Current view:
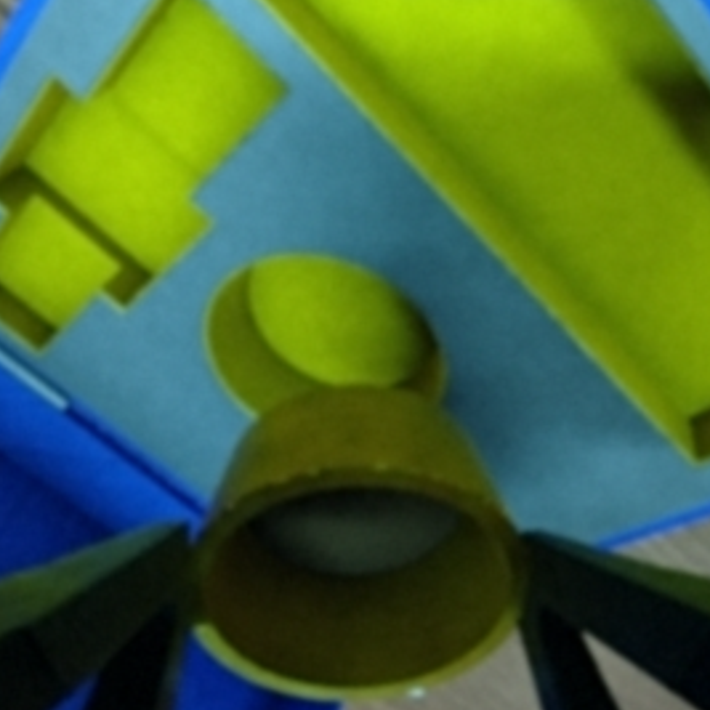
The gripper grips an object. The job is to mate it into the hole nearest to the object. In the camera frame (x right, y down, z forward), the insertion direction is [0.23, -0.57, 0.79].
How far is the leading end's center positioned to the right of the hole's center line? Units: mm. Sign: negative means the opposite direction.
+15.8
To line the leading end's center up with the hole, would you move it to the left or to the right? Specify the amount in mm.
15.8 mm left
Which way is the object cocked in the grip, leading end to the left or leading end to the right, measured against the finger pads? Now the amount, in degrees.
0°
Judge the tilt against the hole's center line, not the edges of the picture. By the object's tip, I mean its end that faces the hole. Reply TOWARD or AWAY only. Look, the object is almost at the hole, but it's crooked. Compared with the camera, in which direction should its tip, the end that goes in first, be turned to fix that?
TOWARD
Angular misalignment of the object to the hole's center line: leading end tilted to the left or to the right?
left
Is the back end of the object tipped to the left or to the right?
right
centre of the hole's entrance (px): [321, 363]
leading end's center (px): [354, 484]
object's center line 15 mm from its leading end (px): [356, 545]
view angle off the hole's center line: 44°
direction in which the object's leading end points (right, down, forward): [-0.04, -0.50, 0.86]
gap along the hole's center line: 30.9 mm
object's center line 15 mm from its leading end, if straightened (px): [333, 548]
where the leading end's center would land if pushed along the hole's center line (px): [386, 382]
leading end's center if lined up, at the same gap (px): [278, 461]
